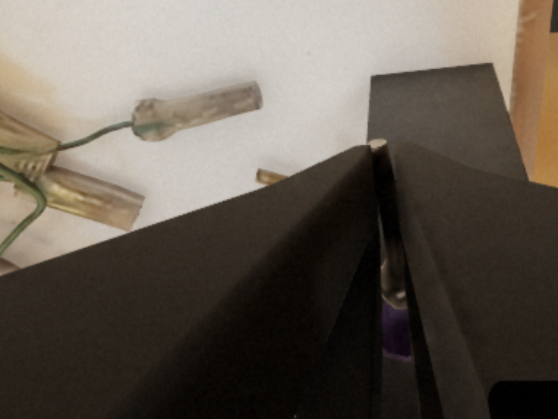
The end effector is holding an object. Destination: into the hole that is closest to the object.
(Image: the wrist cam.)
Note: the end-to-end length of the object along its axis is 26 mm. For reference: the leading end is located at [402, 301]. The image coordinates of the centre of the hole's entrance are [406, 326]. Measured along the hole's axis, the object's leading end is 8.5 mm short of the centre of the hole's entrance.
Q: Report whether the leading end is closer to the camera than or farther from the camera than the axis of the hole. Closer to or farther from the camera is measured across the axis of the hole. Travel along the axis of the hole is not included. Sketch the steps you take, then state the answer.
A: Leading end at [402, 301], hole at [406, 326]
Gap along the axis ≈ 8.5 mm
Pushed straight in, it lands at [409, 337]
Its miss has a component of 11.2 px closer to the camera
Scale that way ≈ 5.56 px/mm
Offset = 11.2 / 5.56 = 2.0 mm
=> closer
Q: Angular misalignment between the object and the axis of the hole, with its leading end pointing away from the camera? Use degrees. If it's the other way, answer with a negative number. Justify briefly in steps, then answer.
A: If it were straight, the object would be seen about 39° from end-on
It's seen about 53° from end-on
Its rear end leans 53 - 39 = 14° farther from the camera, so its leading end points closer to the camera
=> -14
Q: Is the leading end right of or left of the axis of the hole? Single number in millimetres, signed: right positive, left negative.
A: 0.1
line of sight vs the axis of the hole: 37 deg
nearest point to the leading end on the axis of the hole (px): [400, 290]
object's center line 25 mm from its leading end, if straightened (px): [380, 176]
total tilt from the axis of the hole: 15 deg
